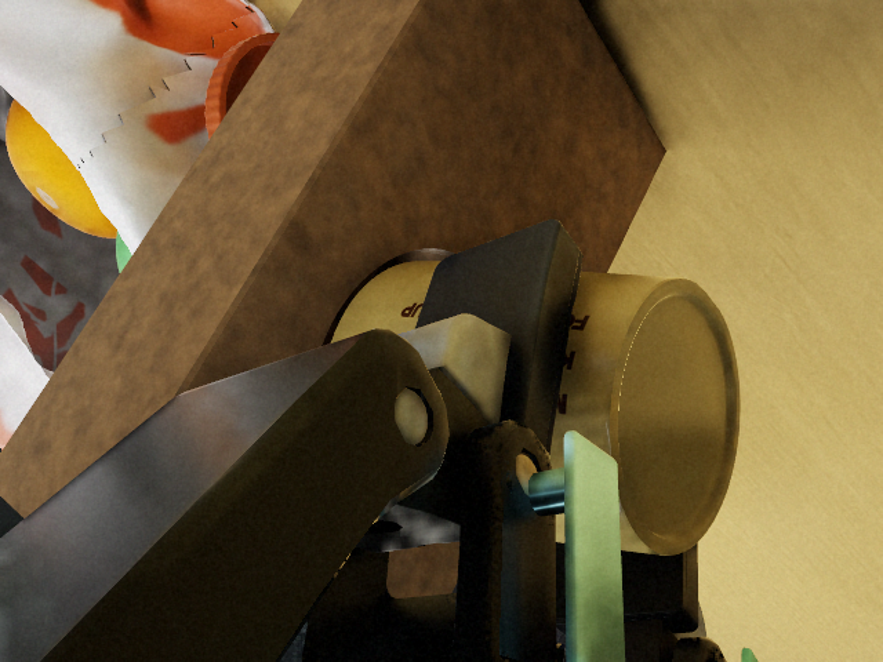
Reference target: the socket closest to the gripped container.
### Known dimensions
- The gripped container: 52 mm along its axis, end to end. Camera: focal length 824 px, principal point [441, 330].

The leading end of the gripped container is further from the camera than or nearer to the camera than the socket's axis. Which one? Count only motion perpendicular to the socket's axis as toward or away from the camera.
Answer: Nearer
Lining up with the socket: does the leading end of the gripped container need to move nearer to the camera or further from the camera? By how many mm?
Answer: Further, 6 mm
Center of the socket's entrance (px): [419, 386]
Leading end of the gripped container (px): [420, 390]
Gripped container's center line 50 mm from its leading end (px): [672, 406]
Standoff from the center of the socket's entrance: 7 mm
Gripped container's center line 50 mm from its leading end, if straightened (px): [665, 467]
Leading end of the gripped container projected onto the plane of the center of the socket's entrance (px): [396, 383]
